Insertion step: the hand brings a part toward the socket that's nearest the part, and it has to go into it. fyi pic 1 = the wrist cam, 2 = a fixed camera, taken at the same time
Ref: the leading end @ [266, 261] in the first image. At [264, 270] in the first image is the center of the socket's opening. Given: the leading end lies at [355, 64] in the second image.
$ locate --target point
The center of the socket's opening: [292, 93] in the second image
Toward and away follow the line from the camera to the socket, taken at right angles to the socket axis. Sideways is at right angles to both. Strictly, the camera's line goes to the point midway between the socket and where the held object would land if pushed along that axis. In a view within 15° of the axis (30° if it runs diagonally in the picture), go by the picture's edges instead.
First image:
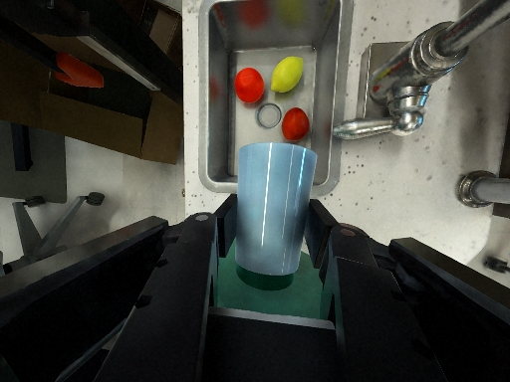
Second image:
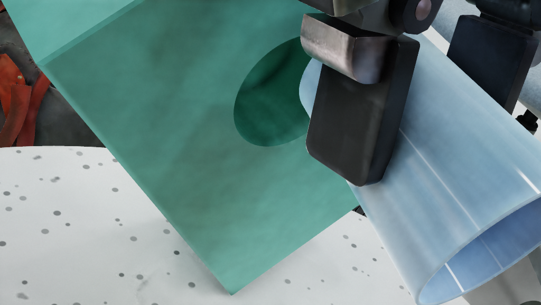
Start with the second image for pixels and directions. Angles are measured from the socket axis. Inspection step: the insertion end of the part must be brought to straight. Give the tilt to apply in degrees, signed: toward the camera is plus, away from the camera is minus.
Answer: -6.2°

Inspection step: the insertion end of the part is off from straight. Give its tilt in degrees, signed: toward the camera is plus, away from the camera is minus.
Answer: 6.2°

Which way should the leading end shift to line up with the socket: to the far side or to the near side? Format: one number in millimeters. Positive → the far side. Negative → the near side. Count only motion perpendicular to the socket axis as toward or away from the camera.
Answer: 13

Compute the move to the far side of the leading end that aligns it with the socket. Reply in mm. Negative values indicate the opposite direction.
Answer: 13

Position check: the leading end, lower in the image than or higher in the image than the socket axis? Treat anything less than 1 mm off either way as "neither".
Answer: higher

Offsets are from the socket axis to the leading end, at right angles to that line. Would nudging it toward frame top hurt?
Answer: Yes

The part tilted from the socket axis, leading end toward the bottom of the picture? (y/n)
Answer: no

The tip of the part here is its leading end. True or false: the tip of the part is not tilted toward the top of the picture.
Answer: False

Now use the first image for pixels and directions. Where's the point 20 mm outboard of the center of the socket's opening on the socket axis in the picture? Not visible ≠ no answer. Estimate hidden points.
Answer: [267, 245]

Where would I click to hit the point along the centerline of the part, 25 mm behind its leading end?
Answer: [270, 220]

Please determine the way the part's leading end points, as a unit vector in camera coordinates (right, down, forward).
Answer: [-0.11, 0.99, -0.06]

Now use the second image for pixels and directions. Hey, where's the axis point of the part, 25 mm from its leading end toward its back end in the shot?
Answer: [404, 126]

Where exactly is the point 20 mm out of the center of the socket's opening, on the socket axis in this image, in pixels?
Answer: [326, 129]

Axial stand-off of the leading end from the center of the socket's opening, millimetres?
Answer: 20 mm

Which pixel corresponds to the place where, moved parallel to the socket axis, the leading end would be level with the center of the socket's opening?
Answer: [317, 29]

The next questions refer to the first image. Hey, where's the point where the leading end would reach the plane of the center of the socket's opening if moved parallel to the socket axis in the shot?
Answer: [262, 291]
